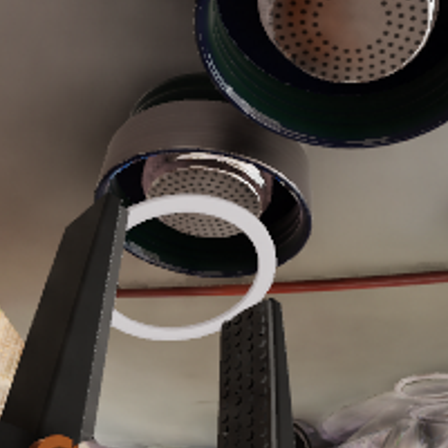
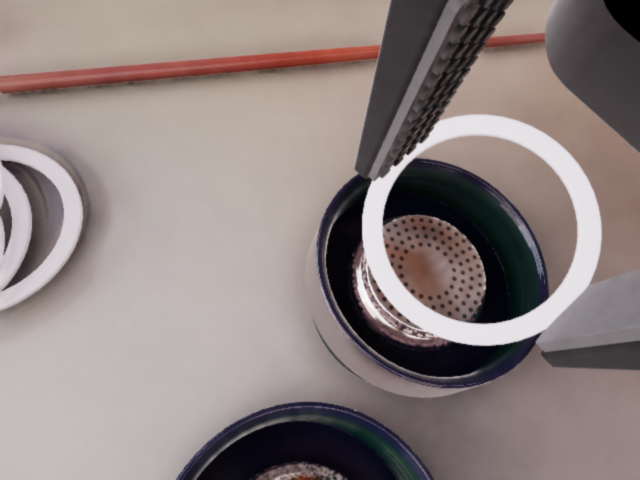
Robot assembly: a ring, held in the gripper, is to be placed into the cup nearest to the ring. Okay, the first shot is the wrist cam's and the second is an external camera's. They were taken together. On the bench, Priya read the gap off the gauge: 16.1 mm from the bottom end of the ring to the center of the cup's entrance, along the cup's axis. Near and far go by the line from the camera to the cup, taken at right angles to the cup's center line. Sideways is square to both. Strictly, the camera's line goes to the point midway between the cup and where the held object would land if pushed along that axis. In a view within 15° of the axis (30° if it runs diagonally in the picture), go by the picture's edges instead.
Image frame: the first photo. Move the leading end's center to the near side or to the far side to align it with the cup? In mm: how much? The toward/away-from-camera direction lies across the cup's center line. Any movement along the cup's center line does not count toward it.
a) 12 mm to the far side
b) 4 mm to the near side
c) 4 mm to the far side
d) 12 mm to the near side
b

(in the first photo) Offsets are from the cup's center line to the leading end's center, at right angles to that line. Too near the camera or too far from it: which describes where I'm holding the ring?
Too far from it.

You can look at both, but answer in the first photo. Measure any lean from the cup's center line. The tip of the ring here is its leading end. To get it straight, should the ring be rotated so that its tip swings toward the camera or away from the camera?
Toward the camera

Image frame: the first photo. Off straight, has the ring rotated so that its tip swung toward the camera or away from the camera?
Away from the camera

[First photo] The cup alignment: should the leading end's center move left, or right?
right

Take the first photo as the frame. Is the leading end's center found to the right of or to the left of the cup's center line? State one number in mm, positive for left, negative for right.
4

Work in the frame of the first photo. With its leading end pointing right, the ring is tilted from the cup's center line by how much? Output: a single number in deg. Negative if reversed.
-13

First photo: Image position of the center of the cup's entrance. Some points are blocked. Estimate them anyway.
[201, 223]

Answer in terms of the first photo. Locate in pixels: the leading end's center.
[178, 273]

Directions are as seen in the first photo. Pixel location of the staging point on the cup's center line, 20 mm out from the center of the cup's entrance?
[192, 280]

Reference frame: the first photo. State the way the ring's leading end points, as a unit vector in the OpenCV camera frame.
[-0.08, -0.59, 0.81]

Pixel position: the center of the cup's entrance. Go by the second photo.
[436, 262]

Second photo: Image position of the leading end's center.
[477, 227]

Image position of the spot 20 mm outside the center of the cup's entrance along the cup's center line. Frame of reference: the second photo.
[469, 232]

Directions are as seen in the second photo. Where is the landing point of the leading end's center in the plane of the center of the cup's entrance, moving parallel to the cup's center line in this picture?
[451, 251]

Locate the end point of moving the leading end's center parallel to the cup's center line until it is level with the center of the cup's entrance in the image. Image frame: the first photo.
[186, 229]
